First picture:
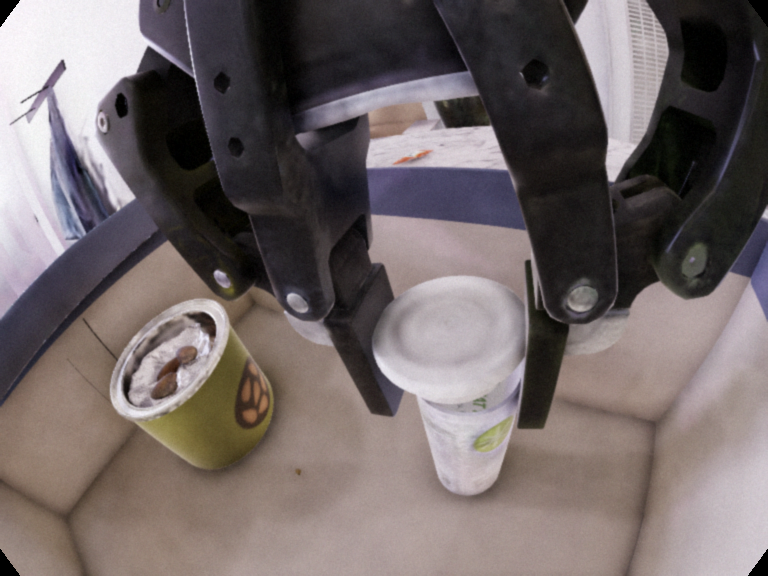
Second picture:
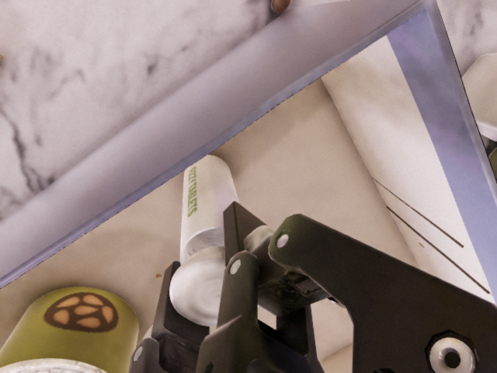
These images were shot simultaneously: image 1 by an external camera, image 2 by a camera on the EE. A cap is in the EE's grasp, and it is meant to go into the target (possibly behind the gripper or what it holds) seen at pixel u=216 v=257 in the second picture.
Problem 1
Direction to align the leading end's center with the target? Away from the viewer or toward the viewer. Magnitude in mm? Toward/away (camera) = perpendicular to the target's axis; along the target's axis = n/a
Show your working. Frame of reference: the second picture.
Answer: The second picture: leading end at (217, 274), target at (216, 257)
The first picture: leading end at (455, 355), target at (468, 364)
Let g be the gap along the axis, d the offset away from the second picture's camera, and s the offset to the right in the second picture
s ≈ -0.5 mm
In the second picture it looks 6.7 mm out along the axis: 0.61 g + 0.79 d = 6.7
In the first picture it looks 2.4 mm out along the axis: 0.59 g - 0.48 d - 0.64 s = 2.4
Solving: g = 6.4 mm, d = 3.5 mm
Answer: Toward, 3.5 mm
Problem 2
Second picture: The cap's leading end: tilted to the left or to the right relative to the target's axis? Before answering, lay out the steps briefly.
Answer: Leading end at (217, 274)
10 mm back along its center line: (217, 292)
If it were straight, that would be at (219, 292)
The difference has a component of 1.9 px to the left
At about 2.72 px/mm, that's 1.9 / 2.72 = 0.7 mm
Its back end leans asin(0.7 / 10) = 4° that way, so its leading end points to the right
Answer: Right
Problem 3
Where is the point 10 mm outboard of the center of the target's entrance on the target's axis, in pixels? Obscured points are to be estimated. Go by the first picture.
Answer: (467, 338)
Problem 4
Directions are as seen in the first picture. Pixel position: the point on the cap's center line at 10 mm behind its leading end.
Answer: (449, 324)
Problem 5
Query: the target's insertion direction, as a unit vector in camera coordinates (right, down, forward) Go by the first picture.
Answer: [0.21, 0.76, 0.61]
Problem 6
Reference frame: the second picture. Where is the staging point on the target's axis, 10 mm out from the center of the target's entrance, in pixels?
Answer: (218, 273)
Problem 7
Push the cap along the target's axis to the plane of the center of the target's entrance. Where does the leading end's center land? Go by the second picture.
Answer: (216, 263)
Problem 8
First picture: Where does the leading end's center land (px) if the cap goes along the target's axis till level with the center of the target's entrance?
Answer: (456, 370)
